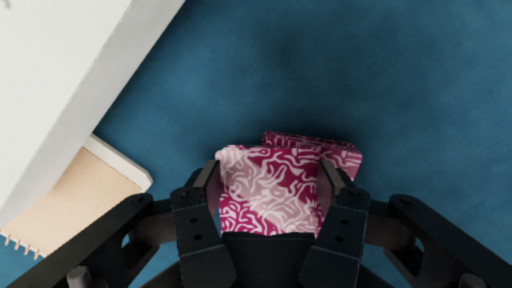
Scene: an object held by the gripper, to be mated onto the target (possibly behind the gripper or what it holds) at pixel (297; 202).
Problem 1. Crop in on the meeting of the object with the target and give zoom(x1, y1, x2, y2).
zoom(170, 18, 440, 288)
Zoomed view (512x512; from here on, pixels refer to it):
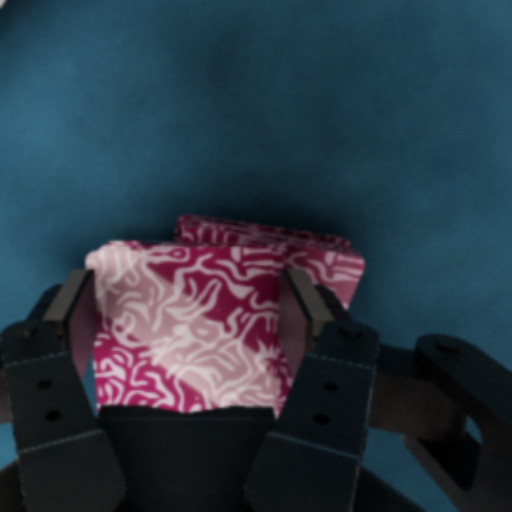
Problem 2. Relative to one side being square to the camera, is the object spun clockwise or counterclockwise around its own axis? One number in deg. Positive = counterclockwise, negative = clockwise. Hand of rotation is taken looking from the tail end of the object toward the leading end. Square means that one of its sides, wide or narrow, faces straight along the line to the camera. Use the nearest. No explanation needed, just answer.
-2
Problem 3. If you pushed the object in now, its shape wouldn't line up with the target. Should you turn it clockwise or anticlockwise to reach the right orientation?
Turn it clockwise.
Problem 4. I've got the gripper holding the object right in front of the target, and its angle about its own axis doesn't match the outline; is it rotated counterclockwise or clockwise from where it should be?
It's rotated 10° counterclockwise from where it should be.
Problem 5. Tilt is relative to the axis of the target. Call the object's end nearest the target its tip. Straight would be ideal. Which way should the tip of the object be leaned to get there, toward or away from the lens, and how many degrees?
Toward the lens, 15°
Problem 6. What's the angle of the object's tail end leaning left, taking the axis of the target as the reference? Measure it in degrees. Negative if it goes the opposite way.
-3
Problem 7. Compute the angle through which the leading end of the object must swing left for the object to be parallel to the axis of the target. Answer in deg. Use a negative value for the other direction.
-3
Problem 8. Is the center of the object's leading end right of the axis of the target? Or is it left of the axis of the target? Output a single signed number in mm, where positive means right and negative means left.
-17
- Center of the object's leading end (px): [190, 371]
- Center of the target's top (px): [242, 349]
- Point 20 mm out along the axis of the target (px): [245, 391]
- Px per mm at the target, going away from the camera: 2.2
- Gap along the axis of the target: 13 mm
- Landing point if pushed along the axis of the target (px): [192, 345]
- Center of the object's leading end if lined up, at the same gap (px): [244, 375]
